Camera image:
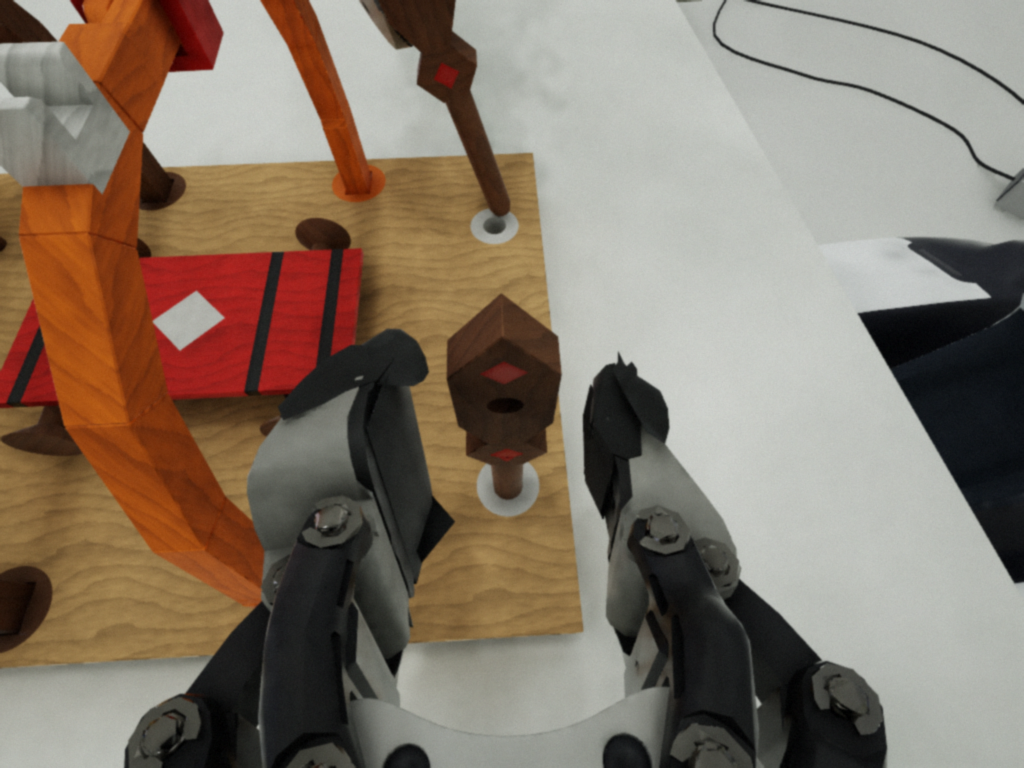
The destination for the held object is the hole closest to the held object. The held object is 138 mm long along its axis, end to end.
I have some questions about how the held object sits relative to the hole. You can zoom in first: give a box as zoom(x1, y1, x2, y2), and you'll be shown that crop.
zoom(430, 150, 540, 260)
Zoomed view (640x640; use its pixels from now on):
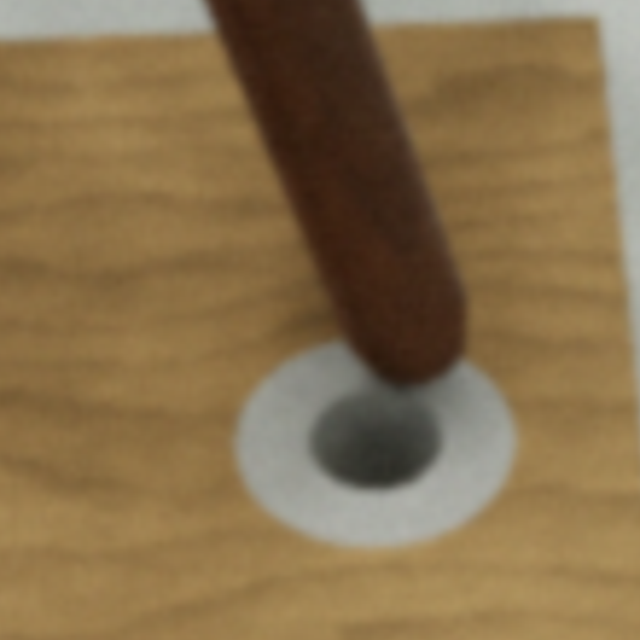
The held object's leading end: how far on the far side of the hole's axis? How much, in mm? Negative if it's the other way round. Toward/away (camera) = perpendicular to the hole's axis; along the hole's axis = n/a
+6.7
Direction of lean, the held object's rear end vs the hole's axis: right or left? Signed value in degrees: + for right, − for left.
-15
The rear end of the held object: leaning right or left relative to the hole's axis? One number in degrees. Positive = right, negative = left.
-15
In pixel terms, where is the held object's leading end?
(418, 350)
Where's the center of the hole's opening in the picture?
(375, 440)
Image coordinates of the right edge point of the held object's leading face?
(472, 337)
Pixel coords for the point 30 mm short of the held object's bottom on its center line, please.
(309, 69)
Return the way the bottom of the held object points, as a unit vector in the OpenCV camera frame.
[0.26, 0.43, 0.86]
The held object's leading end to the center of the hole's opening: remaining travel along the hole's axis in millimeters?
3.4 mm
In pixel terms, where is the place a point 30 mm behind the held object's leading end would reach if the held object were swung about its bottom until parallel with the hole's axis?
(411, 55)
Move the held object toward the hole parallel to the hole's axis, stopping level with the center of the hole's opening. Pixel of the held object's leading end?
(419, 380)
